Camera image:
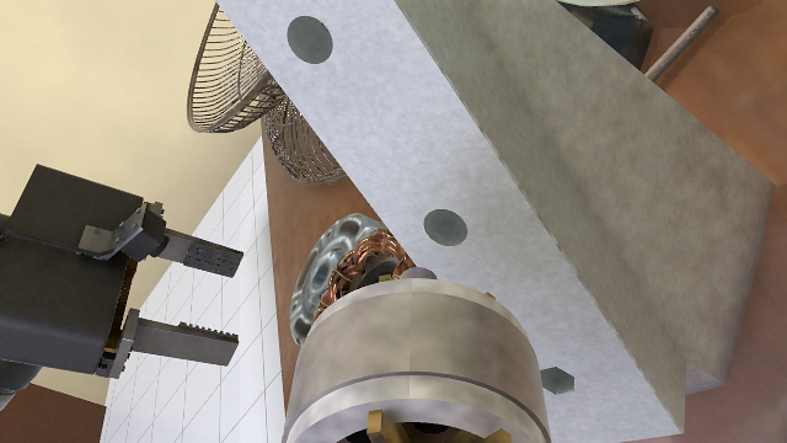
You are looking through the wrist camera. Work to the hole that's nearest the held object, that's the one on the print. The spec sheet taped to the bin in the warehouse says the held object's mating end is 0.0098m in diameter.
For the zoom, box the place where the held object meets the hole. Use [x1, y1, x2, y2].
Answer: [280, 150, 550, 420]
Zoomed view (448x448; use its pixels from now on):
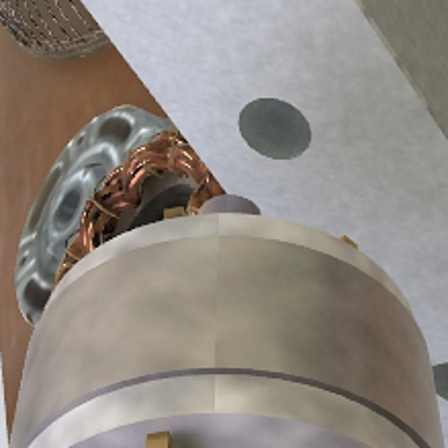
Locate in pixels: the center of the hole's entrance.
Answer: (274, 129)
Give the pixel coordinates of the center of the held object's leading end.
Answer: (229, 219)
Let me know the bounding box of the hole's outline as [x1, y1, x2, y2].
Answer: [237, 98, 311, 159]
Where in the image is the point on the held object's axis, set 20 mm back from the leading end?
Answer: (228, 316)
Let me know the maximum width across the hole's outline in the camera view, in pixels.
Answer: 76
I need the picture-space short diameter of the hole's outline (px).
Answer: 57
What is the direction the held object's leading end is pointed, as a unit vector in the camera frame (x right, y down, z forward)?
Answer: [0.04, -0.60, 0.80]
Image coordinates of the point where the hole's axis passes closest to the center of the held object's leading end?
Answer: (224, 231)
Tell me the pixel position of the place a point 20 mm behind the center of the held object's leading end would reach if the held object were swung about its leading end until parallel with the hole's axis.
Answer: (184, 310)
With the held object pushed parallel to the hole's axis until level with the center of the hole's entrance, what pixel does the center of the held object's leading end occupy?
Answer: (279, 117)
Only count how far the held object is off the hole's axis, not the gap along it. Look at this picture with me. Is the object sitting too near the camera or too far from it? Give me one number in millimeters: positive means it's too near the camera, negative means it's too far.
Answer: +3 mm
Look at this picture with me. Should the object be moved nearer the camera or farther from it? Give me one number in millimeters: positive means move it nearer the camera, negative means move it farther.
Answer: -3 mm
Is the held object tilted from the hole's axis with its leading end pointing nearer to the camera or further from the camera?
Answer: Further
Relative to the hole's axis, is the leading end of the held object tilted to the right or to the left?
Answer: Left
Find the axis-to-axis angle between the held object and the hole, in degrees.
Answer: 17.7
